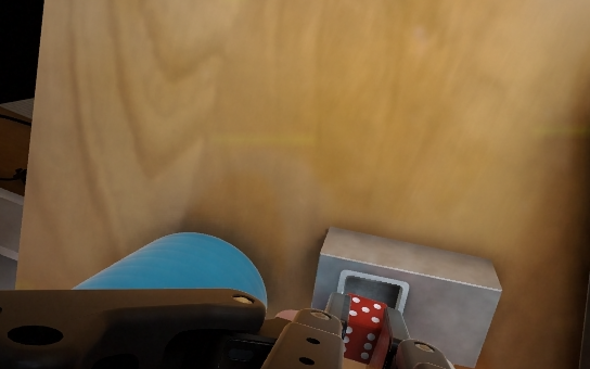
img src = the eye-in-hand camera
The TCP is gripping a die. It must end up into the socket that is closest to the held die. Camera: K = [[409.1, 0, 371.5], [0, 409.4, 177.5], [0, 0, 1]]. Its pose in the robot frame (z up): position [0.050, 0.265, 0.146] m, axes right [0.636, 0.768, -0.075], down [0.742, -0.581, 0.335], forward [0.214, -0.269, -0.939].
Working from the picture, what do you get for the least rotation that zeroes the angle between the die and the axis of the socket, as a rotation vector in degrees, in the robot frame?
[1, 3, 0]
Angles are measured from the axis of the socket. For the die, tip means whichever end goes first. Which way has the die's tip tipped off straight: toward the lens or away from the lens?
Away from the lens, by 3°.
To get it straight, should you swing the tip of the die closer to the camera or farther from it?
closer
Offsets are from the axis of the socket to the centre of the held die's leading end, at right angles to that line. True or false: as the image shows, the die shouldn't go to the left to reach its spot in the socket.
True
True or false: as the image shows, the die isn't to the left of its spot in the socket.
False
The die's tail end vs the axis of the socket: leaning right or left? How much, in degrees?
1° left
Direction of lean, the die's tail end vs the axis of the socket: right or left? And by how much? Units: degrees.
1° left
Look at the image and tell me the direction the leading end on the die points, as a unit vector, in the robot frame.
[0.06, -0.03, -1.00]
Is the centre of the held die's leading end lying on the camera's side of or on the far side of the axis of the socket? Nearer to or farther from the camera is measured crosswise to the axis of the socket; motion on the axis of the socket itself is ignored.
far side
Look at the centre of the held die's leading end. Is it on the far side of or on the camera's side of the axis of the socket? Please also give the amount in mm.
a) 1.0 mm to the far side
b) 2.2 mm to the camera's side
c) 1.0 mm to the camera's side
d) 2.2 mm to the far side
d
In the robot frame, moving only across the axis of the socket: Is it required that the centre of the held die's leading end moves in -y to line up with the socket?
no
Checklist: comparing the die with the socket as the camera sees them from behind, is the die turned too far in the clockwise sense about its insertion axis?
Yes
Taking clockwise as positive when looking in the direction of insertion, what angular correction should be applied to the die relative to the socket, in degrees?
-5°
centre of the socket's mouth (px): x=369, y=304
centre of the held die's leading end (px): x=362, y=314
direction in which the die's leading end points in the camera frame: [0.09, -0.27, 0.96]
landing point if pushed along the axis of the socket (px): x=363, y=308
